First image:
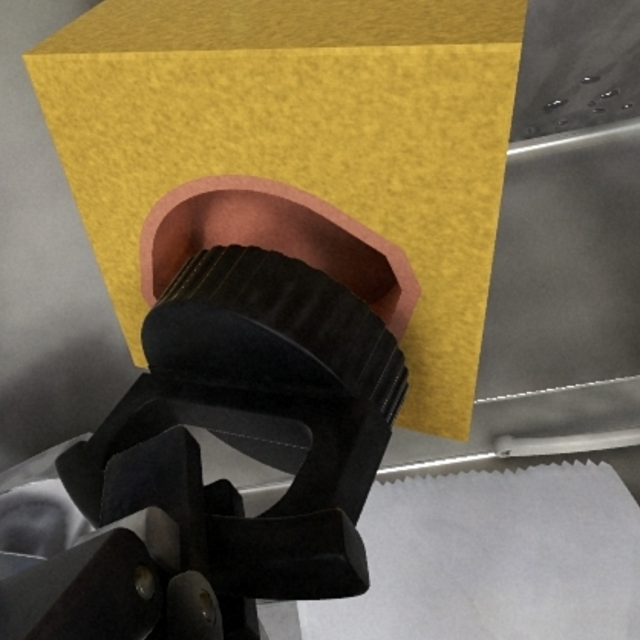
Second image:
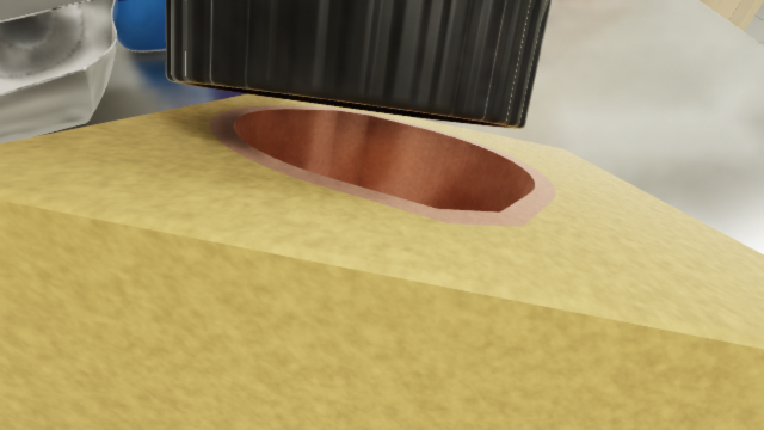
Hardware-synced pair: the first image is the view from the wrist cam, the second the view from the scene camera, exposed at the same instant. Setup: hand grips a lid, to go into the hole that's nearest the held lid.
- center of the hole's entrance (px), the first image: x=262, y=293
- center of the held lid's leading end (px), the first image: x=284, y=339
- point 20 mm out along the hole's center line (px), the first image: x=236, y=344
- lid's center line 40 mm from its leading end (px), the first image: x=211, y=459
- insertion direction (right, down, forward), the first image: [0.40, -0.62, 0.68]
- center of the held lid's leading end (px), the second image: x=355, y=107
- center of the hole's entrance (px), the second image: x=389, y=143
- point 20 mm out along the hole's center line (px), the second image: x=407, y=54
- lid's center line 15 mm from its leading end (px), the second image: x=363, y=31
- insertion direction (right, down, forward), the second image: [-0.19, 0.90, 0.40]
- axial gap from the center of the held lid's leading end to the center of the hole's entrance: 0.76 cm
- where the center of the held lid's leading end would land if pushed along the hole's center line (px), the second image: x=349, y=142
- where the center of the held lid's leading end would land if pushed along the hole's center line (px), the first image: x=292, y=320
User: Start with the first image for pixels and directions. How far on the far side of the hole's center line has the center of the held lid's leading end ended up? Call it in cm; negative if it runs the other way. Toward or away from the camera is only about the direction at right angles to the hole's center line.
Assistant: 0.48
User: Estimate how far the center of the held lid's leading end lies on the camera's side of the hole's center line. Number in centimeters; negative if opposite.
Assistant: -0.48
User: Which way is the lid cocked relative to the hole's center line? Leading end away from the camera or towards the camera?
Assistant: towards
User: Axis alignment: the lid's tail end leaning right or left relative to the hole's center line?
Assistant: left
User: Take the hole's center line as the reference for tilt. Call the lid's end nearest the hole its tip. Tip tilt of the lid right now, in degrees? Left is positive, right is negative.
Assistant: -6°
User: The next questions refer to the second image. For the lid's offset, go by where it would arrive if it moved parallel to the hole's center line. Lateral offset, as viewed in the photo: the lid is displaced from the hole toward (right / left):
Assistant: Left
